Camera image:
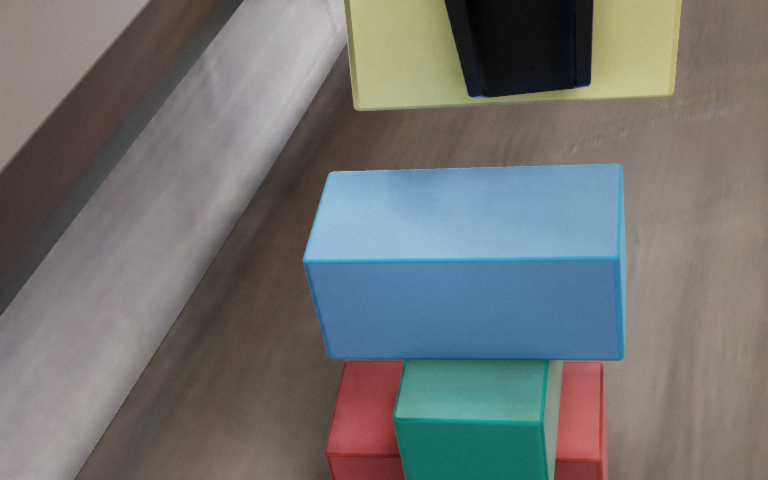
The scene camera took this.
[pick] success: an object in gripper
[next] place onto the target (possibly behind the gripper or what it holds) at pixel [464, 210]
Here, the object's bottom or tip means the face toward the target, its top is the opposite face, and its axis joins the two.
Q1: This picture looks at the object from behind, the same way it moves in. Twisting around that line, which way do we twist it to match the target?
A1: Clockwise.
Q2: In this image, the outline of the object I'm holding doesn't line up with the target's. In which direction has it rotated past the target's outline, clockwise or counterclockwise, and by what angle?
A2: Counterclockwise, 7.9°.
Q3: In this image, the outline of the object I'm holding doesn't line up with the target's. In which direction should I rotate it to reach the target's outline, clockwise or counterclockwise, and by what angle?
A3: Clockwise, 7.9°.
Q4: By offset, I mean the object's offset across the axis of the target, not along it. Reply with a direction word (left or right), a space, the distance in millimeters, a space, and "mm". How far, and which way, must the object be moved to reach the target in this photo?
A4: left 12.1 mm
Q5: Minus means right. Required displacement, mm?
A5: 12.1 mm
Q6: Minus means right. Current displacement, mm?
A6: -12.1 mm
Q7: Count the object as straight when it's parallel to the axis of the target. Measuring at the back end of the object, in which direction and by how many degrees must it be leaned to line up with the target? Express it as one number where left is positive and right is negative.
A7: +4.8°
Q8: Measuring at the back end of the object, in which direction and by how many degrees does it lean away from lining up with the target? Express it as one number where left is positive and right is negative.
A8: -4.8°
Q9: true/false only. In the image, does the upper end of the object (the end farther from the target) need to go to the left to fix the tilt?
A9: true
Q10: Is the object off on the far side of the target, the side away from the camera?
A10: Yes
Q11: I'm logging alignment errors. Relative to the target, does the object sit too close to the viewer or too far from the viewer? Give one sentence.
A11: It sits too far from the viewer.
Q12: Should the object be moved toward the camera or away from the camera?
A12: toward the camera
